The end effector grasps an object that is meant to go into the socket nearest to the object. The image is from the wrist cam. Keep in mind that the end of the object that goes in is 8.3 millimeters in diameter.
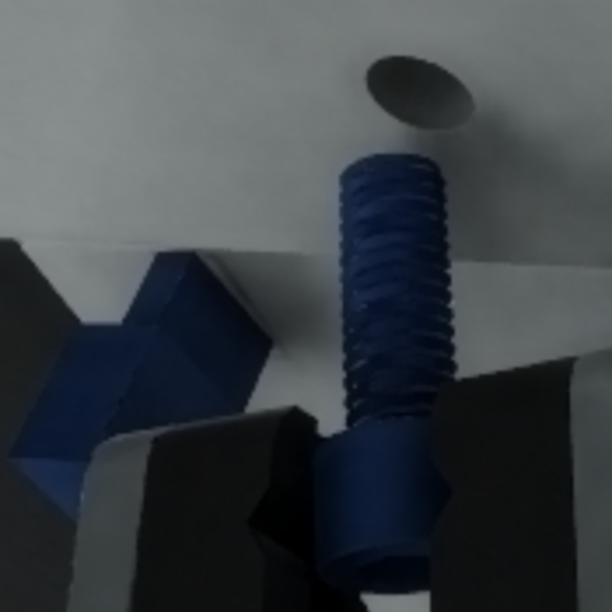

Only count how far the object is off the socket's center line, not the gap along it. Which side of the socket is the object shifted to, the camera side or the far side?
The far side, 2 mm.
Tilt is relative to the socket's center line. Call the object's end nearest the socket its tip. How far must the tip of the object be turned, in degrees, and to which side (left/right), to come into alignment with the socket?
23 degrees, right
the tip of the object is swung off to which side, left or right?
left
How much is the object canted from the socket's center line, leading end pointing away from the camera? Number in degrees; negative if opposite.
-3
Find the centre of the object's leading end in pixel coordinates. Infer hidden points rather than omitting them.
(392, 176)
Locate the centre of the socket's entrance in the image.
(419, 95)
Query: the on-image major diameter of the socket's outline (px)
112 px
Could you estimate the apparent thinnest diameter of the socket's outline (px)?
64 px
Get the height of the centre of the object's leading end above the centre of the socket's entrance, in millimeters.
7 mm
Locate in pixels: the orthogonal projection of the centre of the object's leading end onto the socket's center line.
(391, 163)
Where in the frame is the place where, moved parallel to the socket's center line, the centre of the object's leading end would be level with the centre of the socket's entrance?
(420, 108)
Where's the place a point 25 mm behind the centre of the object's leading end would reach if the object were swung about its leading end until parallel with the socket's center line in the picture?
(268, 476)
